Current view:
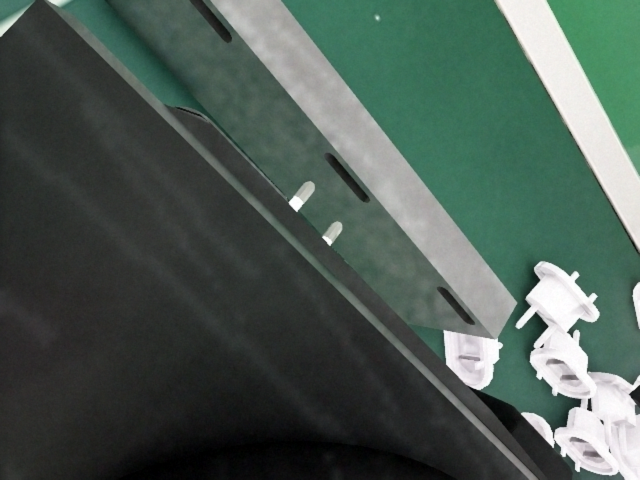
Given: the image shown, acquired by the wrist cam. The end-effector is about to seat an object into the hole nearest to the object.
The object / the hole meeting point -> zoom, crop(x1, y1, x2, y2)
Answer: crop(260, 60, 430, 230)
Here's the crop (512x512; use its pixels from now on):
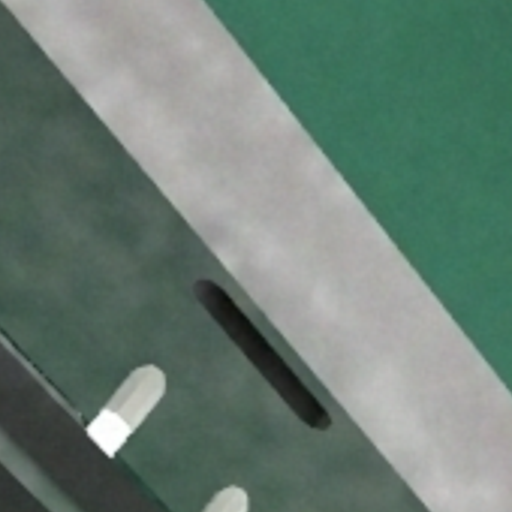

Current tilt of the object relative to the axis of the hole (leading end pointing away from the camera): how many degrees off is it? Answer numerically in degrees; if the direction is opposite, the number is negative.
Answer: 3

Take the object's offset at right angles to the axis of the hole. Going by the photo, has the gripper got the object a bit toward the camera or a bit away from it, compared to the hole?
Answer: A bit toward the camera, 6.9 mm.

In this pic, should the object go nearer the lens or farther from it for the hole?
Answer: Farther

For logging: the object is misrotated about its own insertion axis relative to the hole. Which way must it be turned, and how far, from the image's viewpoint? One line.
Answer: counterclockwise 15 degrees

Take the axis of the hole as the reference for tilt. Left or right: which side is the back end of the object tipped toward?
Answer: Right

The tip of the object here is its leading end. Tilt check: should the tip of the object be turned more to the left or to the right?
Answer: right

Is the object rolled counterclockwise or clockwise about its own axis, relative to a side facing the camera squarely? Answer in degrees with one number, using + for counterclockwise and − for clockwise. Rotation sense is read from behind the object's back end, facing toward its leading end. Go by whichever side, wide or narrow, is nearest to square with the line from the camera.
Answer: -34
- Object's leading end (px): (198, 434)
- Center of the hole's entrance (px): (262, 356)
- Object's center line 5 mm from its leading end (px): (172, 468)
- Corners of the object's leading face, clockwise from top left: (135, 360), (160, 360), (259, 504), (233, 501)
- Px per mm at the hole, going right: 8.8
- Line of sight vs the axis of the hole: 61°
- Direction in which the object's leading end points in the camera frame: [0.55, -0.73, 0.40]
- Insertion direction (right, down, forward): [0.59, -0.72, 0.36]
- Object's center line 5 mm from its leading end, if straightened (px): (170, 468)
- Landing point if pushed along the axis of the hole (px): (284, 334)
